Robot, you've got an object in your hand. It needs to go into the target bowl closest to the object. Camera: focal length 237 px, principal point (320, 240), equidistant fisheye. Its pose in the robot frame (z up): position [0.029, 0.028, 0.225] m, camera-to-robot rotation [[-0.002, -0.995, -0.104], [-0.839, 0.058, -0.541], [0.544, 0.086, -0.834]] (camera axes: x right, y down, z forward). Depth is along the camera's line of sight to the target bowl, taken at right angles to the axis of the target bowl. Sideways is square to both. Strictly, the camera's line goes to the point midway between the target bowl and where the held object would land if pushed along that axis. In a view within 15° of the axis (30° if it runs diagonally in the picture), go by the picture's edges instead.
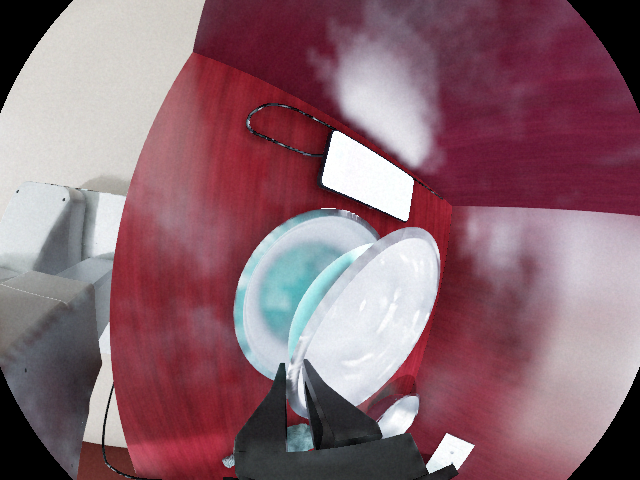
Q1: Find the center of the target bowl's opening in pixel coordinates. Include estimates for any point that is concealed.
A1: (330, 305)

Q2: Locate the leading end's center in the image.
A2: (344, 310)

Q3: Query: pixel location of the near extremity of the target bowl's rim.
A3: (256, 265)

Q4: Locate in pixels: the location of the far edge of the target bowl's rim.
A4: (377, 329)

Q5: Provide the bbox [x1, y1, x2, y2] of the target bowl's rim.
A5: [242, 216, 388, 380]

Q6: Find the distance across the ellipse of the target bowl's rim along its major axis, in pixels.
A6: 172 px

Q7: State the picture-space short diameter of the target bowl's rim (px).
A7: 136 px

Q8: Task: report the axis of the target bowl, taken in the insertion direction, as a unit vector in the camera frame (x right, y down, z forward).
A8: [-0.54, -0.09, 0.83]

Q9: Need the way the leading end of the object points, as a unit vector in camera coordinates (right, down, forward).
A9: [-0.61, -0.27, 0.75]

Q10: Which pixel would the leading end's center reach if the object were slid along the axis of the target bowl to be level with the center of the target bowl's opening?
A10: (330, 304)

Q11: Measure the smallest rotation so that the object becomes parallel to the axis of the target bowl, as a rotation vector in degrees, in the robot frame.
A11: [-5, 11, 0]

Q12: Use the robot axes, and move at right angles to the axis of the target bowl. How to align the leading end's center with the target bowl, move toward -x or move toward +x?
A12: -x

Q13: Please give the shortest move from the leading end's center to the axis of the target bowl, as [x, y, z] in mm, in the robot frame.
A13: [-1.8, 0.7, 0.0]

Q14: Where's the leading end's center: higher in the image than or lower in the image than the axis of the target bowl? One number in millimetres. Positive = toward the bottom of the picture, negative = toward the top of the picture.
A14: -1.9

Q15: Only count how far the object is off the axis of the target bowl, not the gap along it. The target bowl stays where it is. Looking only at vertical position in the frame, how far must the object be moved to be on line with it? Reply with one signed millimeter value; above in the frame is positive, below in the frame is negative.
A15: -1.9 mm

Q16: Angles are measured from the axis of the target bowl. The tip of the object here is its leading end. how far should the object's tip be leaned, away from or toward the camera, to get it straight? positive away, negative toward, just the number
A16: +11°

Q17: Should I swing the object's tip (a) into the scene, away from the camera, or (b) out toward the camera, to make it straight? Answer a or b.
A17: a

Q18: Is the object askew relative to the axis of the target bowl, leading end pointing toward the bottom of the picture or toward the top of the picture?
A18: up

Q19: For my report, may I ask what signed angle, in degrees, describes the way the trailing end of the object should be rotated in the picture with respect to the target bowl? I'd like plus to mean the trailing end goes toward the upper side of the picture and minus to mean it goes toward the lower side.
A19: +6°
